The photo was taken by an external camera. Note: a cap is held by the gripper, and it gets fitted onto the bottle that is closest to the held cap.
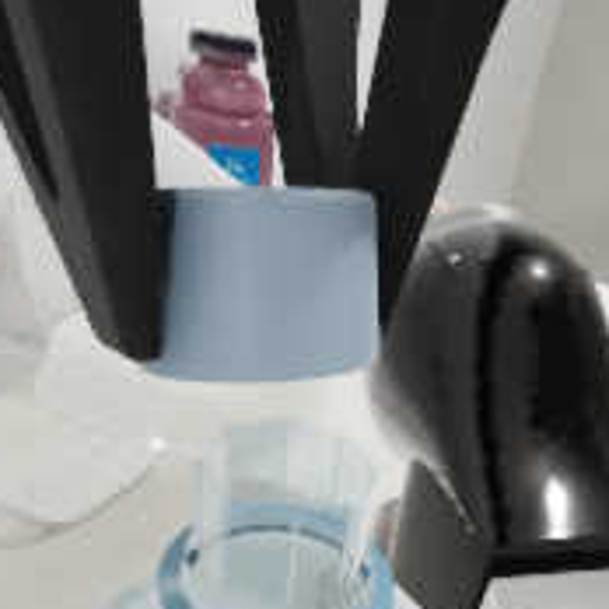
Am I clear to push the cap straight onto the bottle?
Not yet. Swing the cap's tail end 7.9 degrees right and 15.4 degrees towards the camera, pivoting on its bottom. Shift the cap 4.3 mm right and 8.6 mm towards the camera. Then push it straight on.
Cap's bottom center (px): [260, 358]
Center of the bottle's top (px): [289, 463]
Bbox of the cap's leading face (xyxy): [137, 340, 379, 383]
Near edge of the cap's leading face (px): [250, 383]
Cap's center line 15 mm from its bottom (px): [250, 217]
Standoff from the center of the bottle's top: 9.0 mm
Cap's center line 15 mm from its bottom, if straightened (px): [267, 224]
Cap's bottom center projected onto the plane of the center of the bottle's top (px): [257, 423]
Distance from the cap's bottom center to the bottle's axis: 9.6 mm
